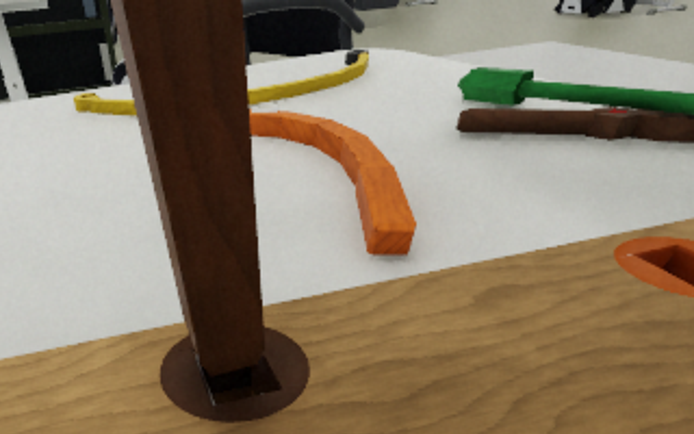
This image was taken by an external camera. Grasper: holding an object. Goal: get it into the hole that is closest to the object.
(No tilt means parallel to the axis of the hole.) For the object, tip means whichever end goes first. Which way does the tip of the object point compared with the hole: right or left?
Right
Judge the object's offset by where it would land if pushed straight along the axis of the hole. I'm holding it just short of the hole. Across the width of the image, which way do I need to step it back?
To the right.
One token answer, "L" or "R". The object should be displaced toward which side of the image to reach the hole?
R
